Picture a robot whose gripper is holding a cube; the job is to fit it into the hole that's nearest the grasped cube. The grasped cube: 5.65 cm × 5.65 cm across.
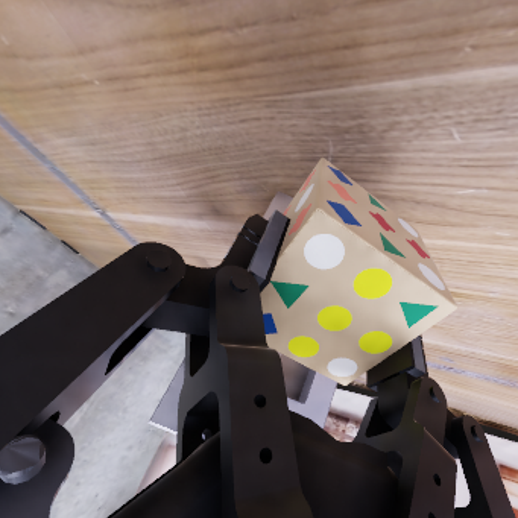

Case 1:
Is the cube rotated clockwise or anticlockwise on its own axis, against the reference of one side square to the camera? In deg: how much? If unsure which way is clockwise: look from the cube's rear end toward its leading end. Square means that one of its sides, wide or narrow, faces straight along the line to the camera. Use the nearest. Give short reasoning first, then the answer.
Across its leading end, its midline runs from [244, 282] to [343, 338]
Square to the camera, that would run from [253, 271] to [340, 353]
So it's rolled about 23° anticlockwise
Answer: Anticlockwise, 23°
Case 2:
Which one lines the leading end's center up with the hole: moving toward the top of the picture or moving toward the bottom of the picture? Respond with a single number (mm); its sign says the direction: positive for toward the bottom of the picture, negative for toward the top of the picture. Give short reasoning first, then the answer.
Leading end at [296, 312], hole at [277, 336]
Gap along the axis ≈ 48.4 mm
Pushed straight in, it lands at [278, 336]
Its miss has a component of 0.5 px toward the top of the picture
Scale that way ≈ 1.59 px/mm
Offset = 0.5 / 1.59 = 0.3 mm
Answer: 0.3
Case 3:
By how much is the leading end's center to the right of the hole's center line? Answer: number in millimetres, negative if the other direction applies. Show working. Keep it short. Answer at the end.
Leading end at [296, 312], hole at [277, 336]
Gap along the axis ≈ 48.4 mm
Pushed straight in, it lands at [278, 336]
Its miss has a component of 1.4 px to the right
Scale that way ≈ 1.59 px/mm
Offset = 1.4 / 1.59 = 0.9 mm
Answer: 0.9
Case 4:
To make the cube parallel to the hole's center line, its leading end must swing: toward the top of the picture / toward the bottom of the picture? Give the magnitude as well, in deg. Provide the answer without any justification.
Up, 22°
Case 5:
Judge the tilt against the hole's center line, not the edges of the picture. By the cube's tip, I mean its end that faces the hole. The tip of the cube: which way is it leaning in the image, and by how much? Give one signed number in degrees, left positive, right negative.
22°
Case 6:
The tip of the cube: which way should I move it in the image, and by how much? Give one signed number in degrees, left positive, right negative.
-22°
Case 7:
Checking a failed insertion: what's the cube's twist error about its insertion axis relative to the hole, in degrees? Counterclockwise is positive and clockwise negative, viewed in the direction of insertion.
4°
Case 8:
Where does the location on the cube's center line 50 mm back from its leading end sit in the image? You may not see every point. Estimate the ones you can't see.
[369, 234]
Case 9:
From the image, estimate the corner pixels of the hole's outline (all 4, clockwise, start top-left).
[252, 276], [335, 314], [305, 405], [207, 362]
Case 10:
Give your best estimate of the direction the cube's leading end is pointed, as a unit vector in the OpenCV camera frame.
[-0.56, 0.63, 0.54]
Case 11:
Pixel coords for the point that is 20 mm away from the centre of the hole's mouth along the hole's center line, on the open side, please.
[283, 328]
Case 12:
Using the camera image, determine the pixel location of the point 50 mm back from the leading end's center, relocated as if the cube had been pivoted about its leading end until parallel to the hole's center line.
[332, 264]
